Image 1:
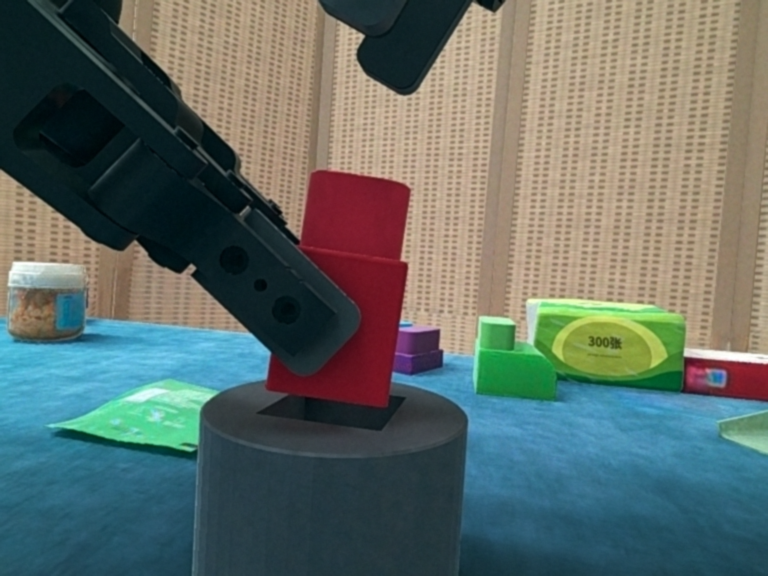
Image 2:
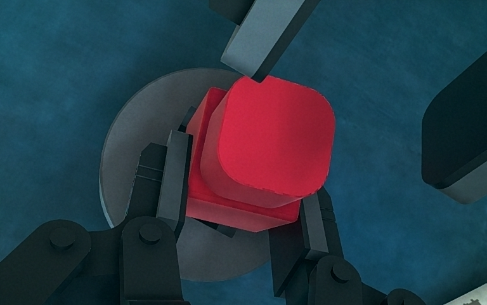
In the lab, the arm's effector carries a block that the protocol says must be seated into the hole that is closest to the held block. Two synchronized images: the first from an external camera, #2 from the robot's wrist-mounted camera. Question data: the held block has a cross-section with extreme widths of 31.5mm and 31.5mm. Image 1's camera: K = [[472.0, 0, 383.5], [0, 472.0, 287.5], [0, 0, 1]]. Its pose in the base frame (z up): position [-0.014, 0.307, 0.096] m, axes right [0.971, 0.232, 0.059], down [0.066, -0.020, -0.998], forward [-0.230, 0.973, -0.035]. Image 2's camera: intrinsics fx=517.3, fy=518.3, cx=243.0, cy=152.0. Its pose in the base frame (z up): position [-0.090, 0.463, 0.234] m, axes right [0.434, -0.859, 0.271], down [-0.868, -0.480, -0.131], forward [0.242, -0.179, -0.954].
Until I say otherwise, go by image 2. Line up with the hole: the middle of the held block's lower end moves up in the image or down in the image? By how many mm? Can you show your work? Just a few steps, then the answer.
Leading end at [222, 177], hole at [211, 171]
Gap along the axis ≈ 6.2 mm
Pushed straight in, it lands at [218, 178]
Its miss has a component of 6.9 px down in the image
Scale that way ≈ 2.84 px/mm
Offset = 6.9 / 2.84 = 2.4 mm
=> 2.4 mm up
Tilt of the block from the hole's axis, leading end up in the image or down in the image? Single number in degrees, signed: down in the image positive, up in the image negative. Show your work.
Leading end at [222, 177]
50 mm back along its center line: [268, 141]
If it were straight, that would be at [269, 160]
The difference has a component of 18.4 px up in the image
At about 3.99 px/mm, that's 18.4 / 3.99 = 4.6 mm
Its back end leans asin(4.6 / 50) = 5° that way, so its leading end points down in the image
=> 5
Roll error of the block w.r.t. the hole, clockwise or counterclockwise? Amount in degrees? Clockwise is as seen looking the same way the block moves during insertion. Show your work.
Across its leading end, its midline runs from [177, 166] to [265, 188]
Matched to the hole, that would run from [181, 155] to [262, 198]
So it's rolled about 14° counterclockwise
=> 14 degrees counterclockwise
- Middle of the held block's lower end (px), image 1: [331, 385]
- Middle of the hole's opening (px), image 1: [337, 404]
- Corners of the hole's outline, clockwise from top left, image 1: [254, 413], [305, 384], [406, 397], [381, 431]
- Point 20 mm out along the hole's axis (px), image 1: [341, 336]
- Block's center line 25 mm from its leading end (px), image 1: [344, 299]
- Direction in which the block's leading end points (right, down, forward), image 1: [-0.15, 0.99, 0.01]
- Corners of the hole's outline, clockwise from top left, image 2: [190, 105], [274, 152], [232, 238], [143, 192]
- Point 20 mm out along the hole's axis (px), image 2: [224, 165]
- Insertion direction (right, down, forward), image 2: [-0.27, 0.13, 0.95]
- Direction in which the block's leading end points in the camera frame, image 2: [-0.27, 0.22, 0.94]
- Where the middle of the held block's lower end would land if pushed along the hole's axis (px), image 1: [330, 407]
